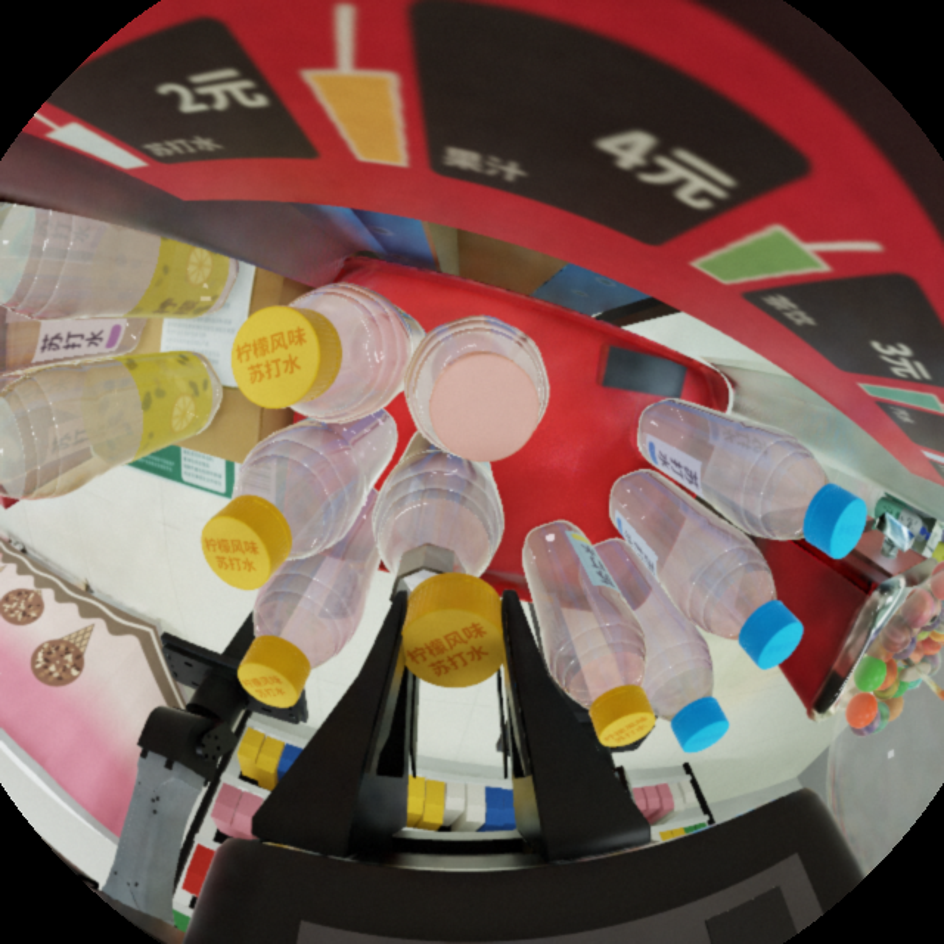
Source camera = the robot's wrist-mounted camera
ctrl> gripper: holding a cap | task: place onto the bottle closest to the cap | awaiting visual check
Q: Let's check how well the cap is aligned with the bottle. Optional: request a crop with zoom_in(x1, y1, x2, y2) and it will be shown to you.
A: zoom_in(350, 520, 550, 720)
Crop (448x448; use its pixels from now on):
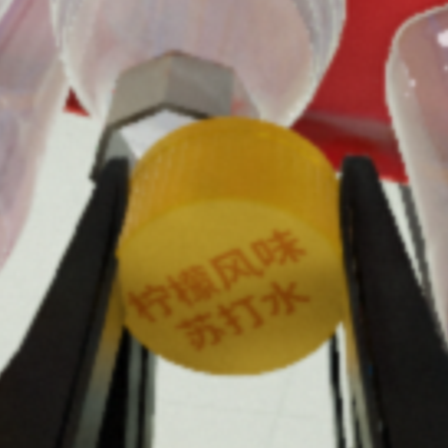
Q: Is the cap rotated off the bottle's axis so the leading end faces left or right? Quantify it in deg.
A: Right, 1°
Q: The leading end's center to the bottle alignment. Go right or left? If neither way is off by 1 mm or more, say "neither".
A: Left
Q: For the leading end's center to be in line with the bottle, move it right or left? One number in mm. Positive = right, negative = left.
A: -9.1
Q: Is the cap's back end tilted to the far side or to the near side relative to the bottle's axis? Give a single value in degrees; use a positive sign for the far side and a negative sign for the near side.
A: -4
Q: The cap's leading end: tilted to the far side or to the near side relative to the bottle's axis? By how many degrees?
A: Far side, 4°
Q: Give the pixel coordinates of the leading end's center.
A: [234, 212]
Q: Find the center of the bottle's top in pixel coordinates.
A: [174, 175]
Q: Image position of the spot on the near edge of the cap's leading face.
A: [244, 116]
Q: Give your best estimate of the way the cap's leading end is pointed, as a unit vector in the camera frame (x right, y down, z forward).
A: [-0.01, -0.23, 0.97]
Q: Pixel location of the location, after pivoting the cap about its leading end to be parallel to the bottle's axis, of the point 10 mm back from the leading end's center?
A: [233, 259]
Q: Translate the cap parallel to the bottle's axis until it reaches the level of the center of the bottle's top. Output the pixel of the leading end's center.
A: [235, 181]
